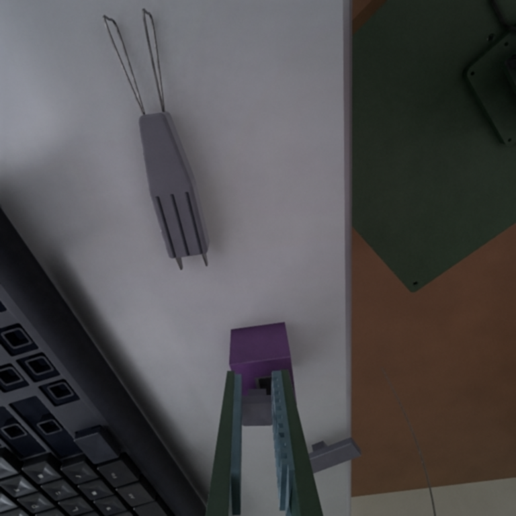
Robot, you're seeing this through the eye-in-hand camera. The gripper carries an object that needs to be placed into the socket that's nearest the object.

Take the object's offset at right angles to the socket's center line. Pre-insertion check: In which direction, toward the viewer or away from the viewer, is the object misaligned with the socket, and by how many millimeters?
Away from the viewer, 3 mm

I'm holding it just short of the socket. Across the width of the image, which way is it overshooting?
To the left.

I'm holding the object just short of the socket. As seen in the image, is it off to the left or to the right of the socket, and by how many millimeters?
To the left, 8 mm

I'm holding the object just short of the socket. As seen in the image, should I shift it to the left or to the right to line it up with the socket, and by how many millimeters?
To the right, 8 mm

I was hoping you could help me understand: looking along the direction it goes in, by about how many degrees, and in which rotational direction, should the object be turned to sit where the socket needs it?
8.8° counterclockwise

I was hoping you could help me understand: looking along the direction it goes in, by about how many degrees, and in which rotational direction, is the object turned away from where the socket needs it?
8.8° clockwise

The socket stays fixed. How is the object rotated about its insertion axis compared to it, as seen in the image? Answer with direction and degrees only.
clockwise 8.8 degrees
